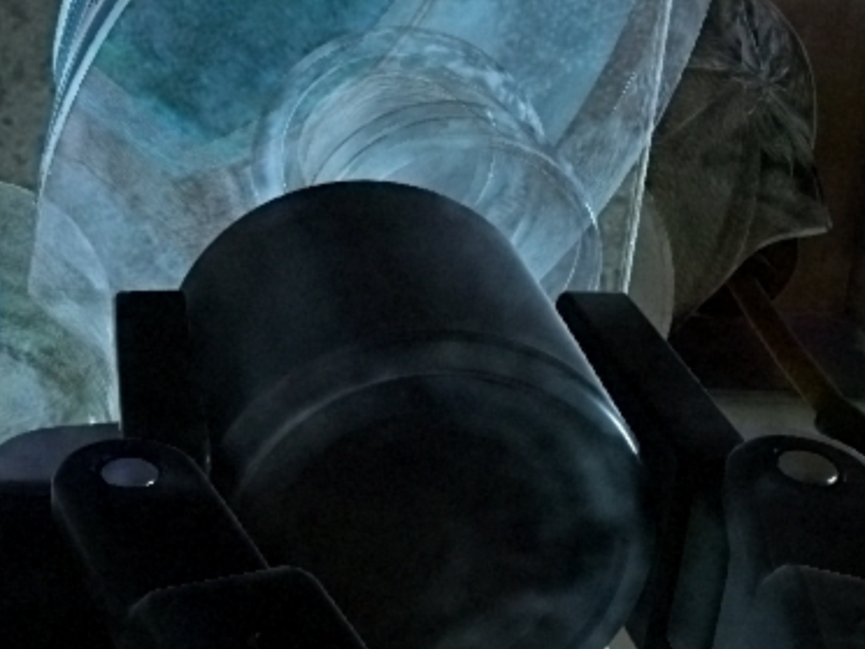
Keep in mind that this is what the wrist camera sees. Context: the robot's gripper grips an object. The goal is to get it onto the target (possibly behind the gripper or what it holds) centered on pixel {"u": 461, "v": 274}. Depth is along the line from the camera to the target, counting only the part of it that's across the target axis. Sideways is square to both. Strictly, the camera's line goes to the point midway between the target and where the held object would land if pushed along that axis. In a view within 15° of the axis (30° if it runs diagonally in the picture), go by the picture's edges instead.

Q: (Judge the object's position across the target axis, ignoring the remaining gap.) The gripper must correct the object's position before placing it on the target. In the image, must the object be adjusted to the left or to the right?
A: To the right
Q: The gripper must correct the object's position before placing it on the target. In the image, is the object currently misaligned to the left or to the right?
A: To the left
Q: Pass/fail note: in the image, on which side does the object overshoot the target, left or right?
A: Left
